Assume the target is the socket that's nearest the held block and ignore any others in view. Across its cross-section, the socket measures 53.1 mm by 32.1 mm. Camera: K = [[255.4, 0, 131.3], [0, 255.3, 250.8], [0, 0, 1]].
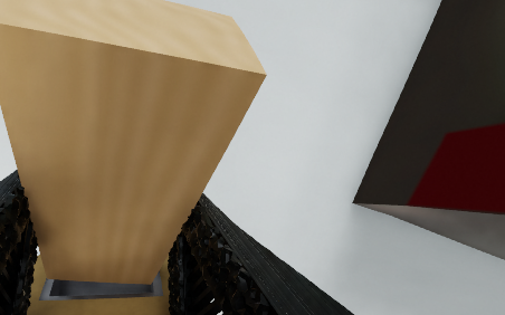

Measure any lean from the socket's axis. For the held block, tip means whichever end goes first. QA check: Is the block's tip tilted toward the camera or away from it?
The tip is tilted 24.9° away from the camera.

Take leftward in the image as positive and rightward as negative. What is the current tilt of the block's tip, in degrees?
6.8°
